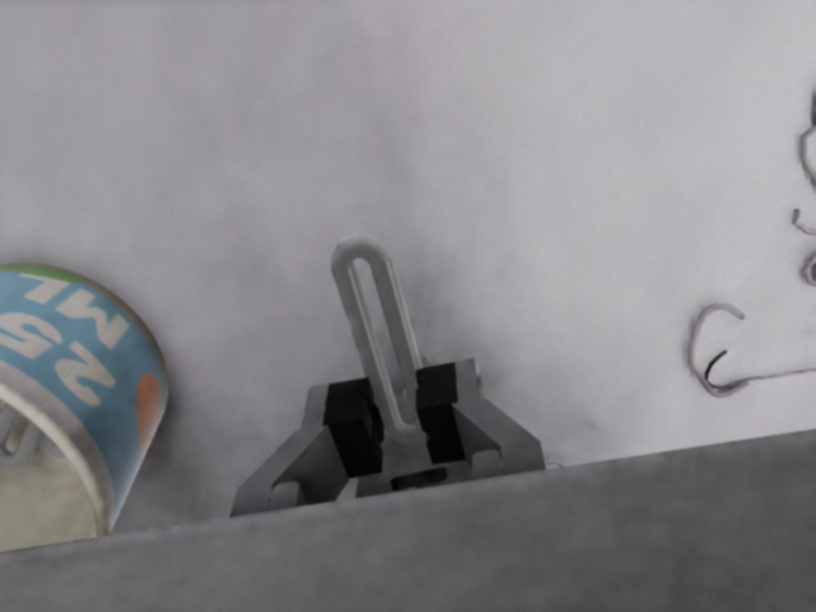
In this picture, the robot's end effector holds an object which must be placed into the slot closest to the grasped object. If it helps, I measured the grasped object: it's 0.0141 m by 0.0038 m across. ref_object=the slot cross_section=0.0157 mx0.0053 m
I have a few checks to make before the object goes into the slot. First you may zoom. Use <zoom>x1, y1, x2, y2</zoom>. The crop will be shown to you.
<zoom>300, 290, 560, 550</zoom>
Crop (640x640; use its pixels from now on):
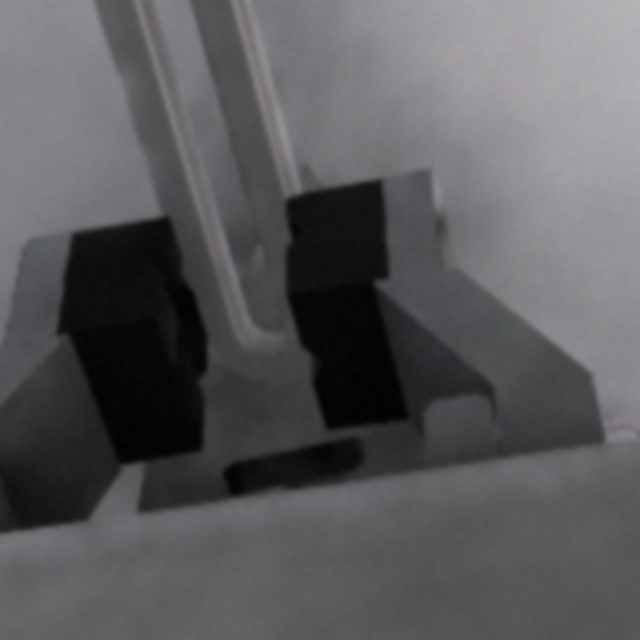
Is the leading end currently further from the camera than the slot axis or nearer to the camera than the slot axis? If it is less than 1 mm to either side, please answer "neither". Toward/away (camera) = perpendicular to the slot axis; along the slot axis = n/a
further
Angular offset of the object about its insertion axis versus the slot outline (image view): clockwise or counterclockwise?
clockwise
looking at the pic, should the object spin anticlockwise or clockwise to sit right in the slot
anticlockwise
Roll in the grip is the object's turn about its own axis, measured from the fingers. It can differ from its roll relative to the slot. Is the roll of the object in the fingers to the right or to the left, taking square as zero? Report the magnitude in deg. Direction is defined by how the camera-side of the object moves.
left, 10°
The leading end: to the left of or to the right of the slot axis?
right
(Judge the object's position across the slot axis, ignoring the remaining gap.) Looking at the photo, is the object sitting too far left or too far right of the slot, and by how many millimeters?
Too far right, 2.2 mm
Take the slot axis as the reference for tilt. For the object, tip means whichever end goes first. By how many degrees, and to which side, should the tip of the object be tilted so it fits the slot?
3° to the right
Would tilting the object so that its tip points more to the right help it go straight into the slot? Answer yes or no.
yes
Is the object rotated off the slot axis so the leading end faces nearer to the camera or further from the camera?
further
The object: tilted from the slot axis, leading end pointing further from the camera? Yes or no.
yes
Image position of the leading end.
[281, 375]
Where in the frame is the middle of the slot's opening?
[292, 466]
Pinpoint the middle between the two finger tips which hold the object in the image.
[247, 245]
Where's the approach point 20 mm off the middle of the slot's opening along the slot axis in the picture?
[235, 313]
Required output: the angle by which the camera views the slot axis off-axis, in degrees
53°
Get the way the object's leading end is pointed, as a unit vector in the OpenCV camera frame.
[0.22, 0.84, 0.49]
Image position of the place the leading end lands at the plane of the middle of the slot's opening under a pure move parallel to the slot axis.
[302, 433]
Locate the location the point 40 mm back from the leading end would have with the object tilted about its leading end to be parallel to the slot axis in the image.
[161, 49]
